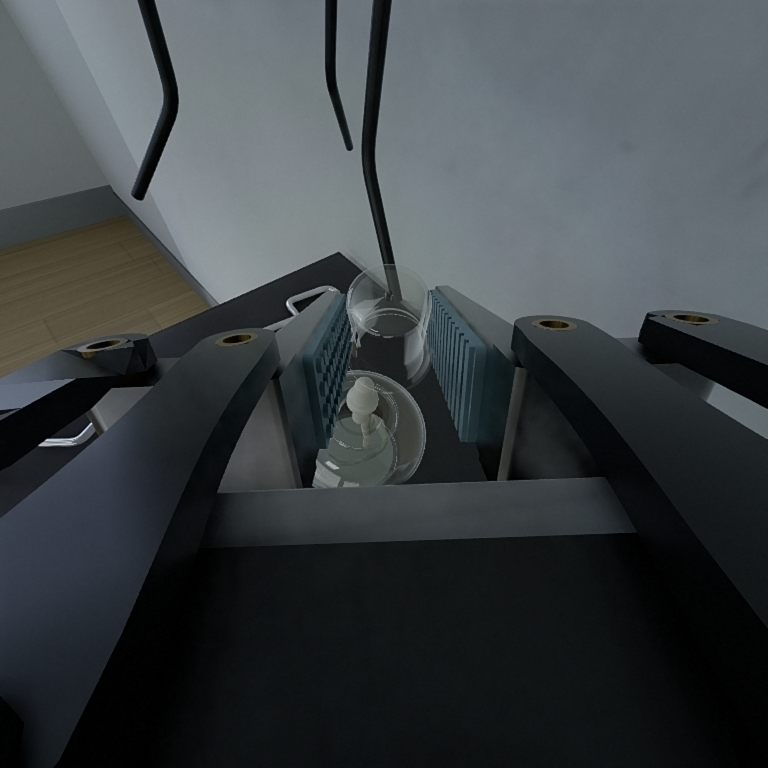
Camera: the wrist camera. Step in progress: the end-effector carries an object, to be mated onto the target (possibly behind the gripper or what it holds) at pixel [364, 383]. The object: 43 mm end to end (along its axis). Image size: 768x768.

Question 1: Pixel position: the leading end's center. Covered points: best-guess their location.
[389, 352]
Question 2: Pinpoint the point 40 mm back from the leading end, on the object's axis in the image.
[388, 298]
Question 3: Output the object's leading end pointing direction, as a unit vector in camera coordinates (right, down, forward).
[0.03, 0.28, 0.96]
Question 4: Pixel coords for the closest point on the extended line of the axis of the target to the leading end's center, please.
[371, 335]
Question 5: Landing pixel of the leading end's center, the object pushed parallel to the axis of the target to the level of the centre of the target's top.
[379, 398]
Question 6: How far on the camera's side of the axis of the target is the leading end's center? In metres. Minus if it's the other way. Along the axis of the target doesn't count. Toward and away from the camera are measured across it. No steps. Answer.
0.0073
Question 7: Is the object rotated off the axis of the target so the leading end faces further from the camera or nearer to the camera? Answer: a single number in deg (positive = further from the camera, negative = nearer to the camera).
16
